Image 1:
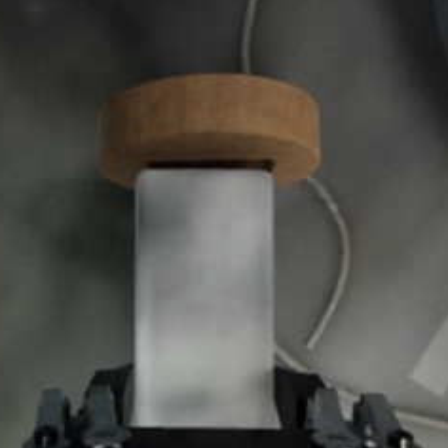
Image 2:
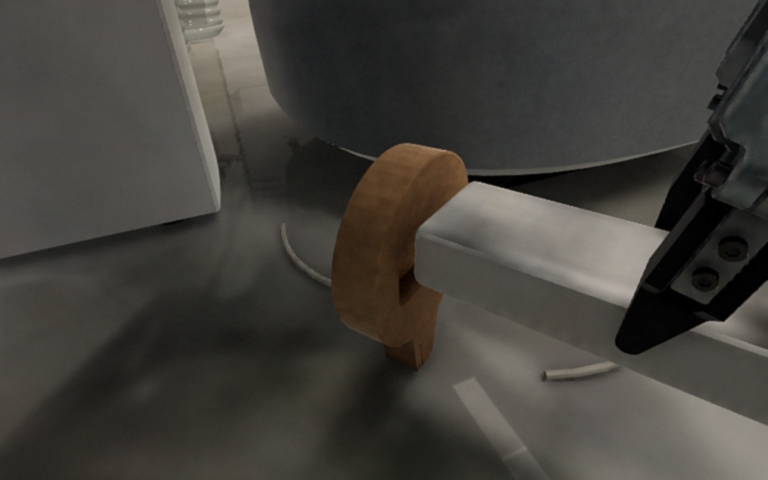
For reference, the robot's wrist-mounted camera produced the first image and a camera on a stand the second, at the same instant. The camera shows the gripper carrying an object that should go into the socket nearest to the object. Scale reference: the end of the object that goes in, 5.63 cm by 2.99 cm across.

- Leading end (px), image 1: [204, 176]
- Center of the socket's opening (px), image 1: [208, 171]
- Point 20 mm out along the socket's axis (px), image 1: [209, 214]
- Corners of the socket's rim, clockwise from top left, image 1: [141, 161], [278, 158], [268, 179], [147, 181]
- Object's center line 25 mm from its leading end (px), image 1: [203, 235]
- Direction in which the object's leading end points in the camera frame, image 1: [0.01, -1.00, 0.03]
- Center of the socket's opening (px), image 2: [429, 251]
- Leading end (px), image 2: [441, 227]
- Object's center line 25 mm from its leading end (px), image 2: [493, 244]
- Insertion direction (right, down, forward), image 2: [-0.84, -0.28, 0.46]
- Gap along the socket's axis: 7.5 mm
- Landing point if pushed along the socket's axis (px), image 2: [427, 223]
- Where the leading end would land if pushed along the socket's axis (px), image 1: [203, 158]
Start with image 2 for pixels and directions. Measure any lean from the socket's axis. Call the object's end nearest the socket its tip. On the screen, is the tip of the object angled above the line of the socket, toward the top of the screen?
Yes
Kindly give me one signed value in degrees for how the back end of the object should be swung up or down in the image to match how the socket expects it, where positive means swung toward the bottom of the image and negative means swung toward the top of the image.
-2°
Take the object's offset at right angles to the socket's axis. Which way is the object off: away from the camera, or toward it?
toward
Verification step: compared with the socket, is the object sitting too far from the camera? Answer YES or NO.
NO
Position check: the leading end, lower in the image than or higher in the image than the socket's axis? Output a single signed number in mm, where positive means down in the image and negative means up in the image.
-12.9
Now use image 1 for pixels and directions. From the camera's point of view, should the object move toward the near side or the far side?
Toward the far side.
